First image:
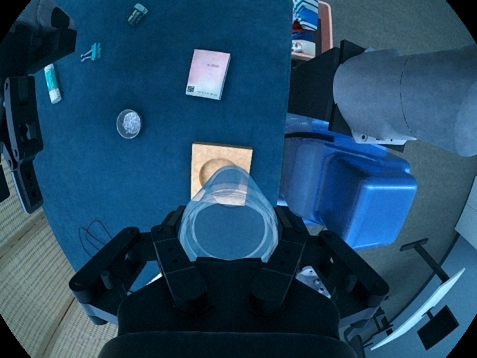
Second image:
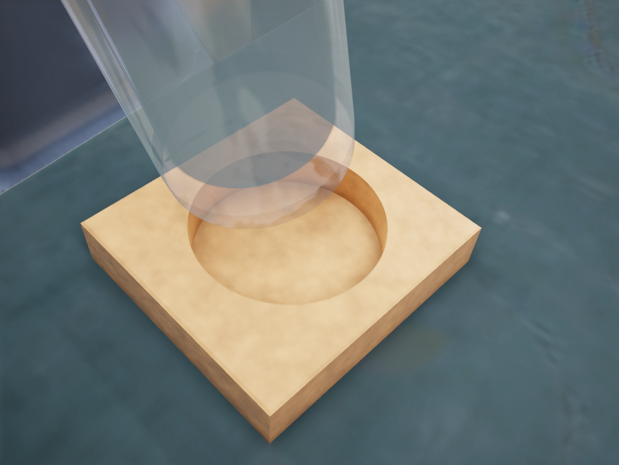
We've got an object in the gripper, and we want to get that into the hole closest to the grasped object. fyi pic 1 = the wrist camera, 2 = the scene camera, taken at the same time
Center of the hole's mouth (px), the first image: [219, 178]
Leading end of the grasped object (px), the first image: [231, 186]
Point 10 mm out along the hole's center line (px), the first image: [219, 180]
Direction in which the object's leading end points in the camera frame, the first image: [-0.03, -0.15, 0.99]
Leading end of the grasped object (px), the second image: [257, 145]
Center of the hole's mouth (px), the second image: [288, 220]
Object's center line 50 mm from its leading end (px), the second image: [223, 35]
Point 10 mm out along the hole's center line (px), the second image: [289, 201]
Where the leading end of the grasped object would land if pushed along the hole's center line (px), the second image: [258, 183]
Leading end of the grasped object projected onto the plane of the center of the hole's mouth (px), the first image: [231, 181]

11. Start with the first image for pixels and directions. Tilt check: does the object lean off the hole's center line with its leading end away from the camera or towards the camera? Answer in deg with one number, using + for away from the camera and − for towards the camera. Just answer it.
14

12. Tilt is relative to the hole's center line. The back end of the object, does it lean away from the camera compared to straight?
No

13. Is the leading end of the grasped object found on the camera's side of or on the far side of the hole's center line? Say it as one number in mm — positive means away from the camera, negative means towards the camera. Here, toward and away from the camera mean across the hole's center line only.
3.2

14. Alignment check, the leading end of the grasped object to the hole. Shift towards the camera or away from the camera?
Towards

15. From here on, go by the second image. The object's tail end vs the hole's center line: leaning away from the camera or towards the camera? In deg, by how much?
Towards, 10°

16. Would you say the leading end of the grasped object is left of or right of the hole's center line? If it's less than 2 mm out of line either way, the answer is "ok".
Left

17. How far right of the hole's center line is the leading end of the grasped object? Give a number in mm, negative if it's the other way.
-10.8
